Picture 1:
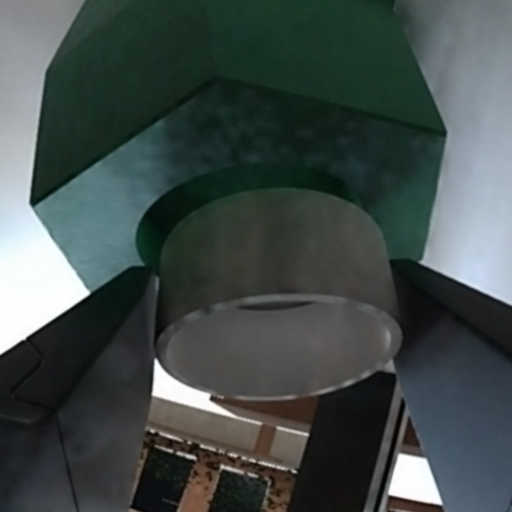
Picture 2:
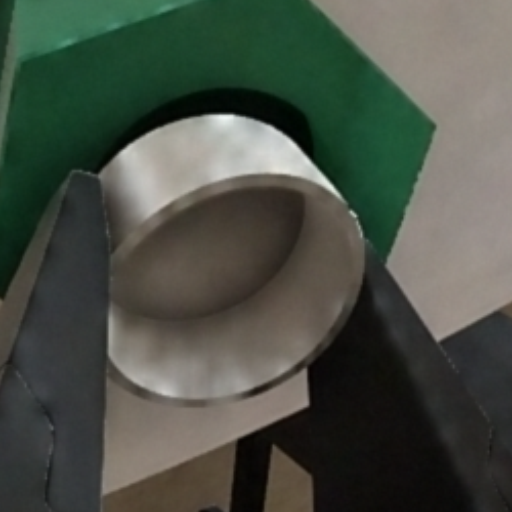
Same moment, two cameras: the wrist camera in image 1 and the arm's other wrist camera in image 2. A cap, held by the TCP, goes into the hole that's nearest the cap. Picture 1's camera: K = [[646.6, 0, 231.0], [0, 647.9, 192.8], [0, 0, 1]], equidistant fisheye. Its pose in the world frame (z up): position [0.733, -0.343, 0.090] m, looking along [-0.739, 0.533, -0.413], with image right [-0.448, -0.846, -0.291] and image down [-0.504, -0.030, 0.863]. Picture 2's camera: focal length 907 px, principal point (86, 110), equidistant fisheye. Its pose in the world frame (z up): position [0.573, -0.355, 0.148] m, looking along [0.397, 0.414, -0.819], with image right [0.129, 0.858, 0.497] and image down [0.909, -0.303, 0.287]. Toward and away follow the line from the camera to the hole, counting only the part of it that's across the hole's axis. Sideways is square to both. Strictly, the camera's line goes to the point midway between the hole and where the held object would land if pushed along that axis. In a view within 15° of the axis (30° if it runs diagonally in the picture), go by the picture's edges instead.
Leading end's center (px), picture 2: (193, 222)
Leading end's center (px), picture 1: (273, 252)
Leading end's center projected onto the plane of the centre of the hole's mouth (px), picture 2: (188, 210)
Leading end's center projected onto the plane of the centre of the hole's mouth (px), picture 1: (270, 233)
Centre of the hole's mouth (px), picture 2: (211, 209)
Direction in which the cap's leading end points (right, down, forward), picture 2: [-0.16, -0.43, 0.89]
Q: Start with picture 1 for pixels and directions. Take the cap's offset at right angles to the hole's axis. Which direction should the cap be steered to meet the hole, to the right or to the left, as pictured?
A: It should be steered to the left.
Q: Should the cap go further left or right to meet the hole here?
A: left
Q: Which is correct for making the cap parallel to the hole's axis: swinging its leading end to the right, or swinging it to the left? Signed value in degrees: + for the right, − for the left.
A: -5
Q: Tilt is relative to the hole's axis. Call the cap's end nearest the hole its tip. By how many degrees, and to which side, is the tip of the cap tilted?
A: 5° to the right
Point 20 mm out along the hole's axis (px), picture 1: (265, 343)
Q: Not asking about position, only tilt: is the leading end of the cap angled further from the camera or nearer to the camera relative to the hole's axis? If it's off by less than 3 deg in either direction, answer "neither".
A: neither
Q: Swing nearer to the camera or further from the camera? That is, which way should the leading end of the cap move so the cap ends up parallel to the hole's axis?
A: Nearer
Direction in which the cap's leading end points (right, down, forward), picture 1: [-0.01, -0.78, 0.62]
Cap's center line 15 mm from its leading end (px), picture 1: (277, 331)
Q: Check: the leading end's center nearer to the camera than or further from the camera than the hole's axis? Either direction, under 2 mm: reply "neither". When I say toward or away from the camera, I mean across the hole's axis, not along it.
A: neither
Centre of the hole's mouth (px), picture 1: (250, 238)
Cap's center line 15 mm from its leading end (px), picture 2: (221, 281)
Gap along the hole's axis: 3.9 mm
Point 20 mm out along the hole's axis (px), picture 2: (240, 281)
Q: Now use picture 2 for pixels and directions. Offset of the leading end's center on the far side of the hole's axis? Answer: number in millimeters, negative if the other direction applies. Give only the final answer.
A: -1.3
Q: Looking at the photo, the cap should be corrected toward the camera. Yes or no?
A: No
